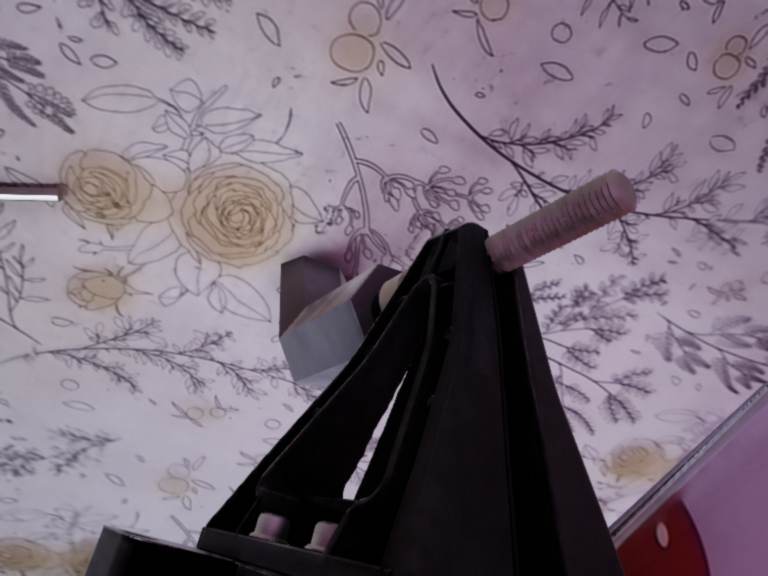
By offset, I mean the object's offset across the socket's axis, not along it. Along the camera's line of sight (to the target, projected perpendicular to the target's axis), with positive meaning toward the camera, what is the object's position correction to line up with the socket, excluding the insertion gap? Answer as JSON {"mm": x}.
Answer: {"mm": -4.4}
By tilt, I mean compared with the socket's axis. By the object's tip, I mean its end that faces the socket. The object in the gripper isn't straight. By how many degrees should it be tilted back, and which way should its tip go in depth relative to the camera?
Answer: 8°, tip away from the camera
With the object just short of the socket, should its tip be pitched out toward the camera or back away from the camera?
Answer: Back away from the camera
